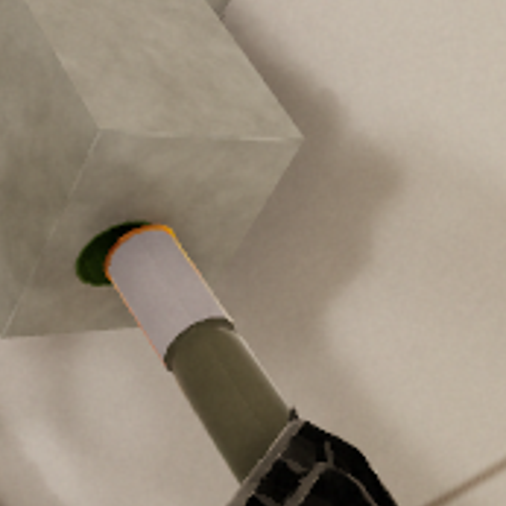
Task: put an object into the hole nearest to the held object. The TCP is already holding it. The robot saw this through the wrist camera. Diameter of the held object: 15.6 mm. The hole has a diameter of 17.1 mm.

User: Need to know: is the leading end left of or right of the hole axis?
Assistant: Right

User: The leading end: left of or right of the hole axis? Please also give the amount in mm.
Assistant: 4 mm right

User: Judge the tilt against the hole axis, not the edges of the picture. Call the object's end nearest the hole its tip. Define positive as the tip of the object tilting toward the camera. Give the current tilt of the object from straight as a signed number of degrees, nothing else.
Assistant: -4

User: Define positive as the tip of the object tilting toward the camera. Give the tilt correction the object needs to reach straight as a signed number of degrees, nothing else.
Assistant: 4

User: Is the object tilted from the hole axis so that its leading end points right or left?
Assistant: Left

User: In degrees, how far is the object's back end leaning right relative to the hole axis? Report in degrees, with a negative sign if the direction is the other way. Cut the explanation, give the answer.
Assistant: 3

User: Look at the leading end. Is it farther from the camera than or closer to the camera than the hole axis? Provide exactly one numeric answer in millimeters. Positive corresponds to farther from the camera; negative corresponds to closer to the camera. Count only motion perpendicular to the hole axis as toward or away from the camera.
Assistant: 1

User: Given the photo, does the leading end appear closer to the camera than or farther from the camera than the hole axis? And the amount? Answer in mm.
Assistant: 1 mm farther

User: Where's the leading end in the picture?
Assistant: (140, 254)

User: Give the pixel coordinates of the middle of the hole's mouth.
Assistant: (119, 254)

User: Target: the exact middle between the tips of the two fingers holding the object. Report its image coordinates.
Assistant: (293, 482)

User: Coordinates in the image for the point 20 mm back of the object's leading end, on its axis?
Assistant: (186, 324)

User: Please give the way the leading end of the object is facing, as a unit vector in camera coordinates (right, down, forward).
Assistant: [-0.48, -0.65, 0.59]

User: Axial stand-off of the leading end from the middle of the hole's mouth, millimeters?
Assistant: 2 mm

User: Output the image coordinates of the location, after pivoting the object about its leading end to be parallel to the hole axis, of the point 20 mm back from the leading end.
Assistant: (183, 331)

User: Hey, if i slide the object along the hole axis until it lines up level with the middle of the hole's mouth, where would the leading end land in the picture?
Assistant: (137, 248)
